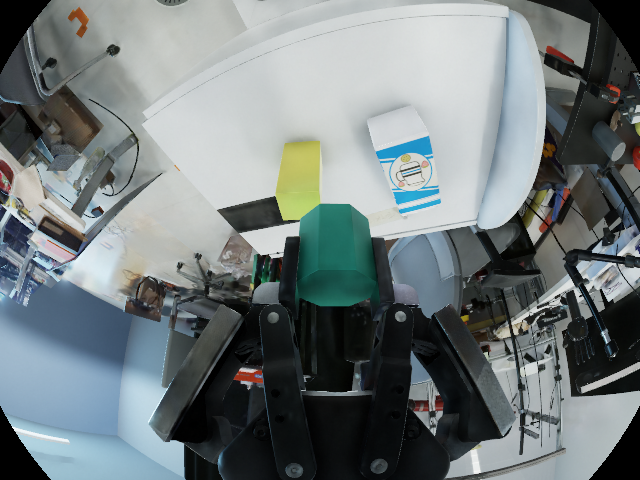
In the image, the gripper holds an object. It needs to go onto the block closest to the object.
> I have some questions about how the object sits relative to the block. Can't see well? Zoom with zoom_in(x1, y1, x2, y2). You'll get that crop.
zoom_in(200, 90, 410, 300)
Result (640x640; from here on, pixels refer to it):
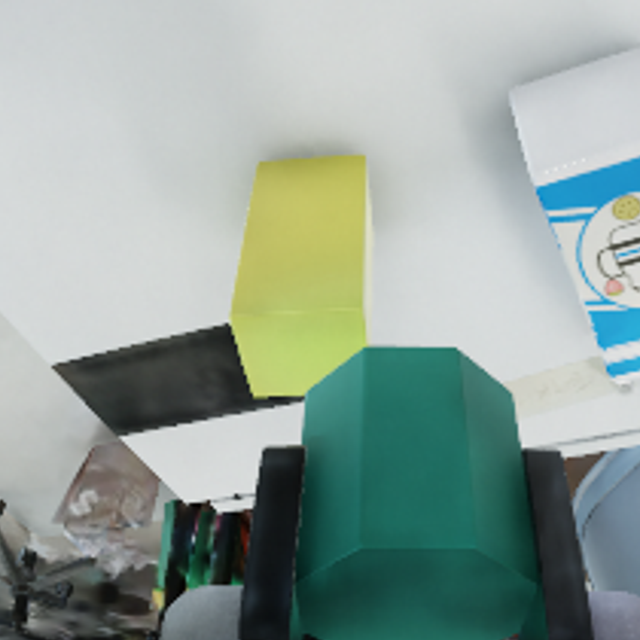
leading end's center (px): (409, 419)
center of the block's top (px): (303, 357)
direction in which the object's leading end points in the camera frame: [0.01, -0.78, 0.62]
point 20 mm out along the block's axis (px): (298, 428)
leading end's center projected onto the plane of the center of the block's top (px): (405, 301)
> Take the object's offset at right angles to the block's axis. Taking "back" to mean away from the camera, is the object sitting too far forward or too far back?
too far forward
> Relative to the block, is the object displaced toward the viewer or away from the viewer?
Toward the viewer
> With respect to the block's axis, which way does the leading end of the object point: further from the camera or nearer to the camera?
further
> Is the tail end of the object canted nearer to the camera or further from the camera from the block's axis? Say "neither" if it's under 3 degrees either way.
nearer
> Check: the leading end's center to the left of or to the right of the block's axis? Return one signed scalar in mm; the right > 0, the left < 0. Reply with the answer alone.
22
